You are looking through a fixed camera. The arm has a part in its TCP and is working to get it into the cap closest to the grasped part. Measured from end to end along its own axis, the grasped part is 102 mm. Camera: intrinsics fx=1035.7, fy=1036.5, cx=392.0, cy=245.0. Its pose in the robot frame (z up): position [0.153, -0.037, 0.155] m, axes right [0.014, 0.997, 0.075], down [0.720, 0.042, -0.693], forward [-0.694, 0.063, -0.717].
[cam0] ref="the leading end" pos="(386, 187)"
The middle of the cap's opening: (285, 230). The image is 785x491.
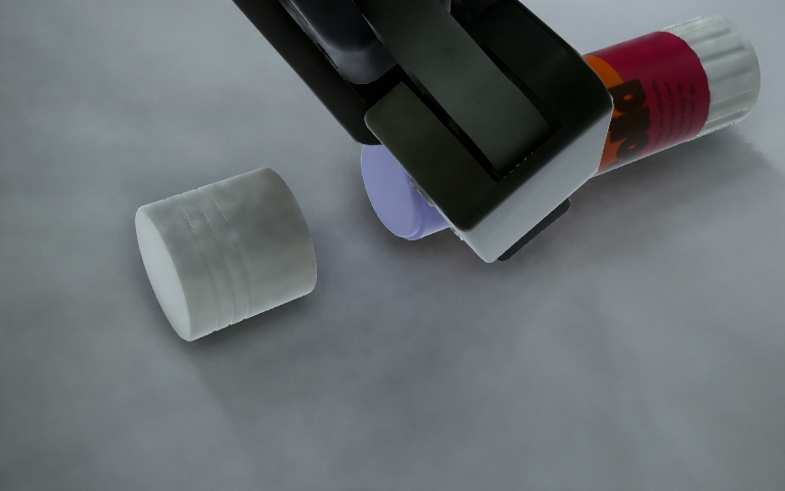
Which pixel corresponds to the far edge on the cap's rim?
(266, 237)
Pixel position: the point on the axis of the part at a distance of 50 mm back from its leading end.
(562, 124)
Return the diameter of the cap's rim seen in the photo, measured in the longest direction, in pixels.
123 px
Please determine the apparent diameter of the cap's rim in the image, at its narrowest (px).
40 px
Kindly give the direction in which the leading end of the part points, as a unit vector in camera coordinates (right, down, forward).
[-0.86, 0.33, -0.40]
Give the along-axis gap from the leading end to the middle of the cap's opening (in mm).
26 mm
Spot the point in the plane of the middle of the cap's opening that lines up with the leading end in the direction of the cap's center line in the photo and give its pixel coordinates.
(284, 224)
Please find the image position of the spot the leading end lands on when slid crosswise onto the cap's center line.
(386, 194)
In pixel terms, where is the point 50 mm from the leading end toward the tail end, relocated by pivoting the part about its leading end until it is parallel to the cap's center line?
(560, 124)
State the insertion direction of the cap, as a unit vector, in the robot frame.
[0.51, -0.86, 0.00]
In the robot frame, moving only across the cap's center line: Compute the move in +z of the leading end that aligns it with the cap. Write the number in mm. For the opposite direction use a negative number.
-2
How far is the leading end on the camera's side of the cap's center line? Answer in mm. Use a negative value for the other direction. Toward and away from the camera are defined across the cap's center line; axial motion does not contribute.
+1
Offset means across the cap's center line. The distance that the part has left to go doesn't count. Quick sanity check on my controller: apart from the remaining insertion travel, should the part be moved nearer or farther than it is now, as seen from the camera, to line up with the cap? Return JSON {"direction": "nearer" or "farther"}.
{"direction": "farther"}
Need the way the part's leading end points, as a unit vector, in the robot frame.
[0.50, -0.87, -0.01]
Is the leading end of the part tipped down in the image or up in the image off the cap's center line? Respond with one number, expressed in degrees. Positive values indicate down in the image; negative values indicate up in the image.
0
